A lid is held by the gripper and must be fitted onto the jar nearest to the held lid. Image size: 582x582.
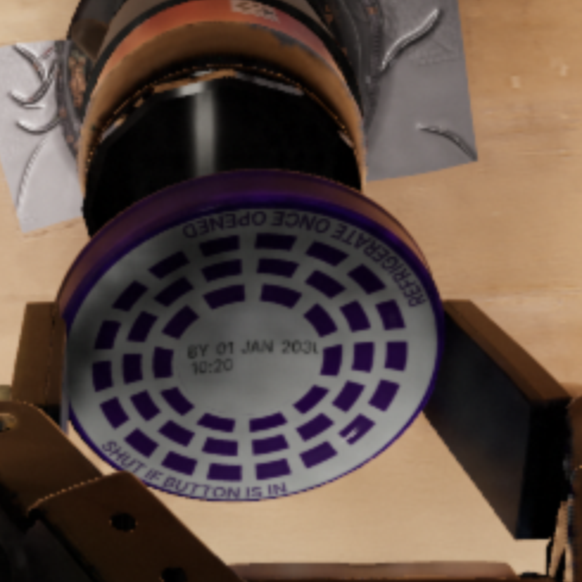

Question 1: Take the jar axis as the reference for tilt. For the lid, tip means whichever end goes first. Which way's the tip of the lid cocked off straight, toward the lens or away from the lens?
Toward

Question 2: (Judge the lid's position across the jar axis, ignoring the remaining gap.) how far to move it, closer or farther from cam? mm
closer, 7 mm

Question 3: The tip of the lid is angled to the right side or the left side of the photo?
It is angled to the left side.

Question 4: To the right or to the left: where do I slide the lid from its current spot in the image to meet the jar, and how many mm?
To the left, 2 mm

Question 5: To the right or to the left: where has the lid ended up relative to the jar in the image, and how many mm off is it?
To the right, 2 mm
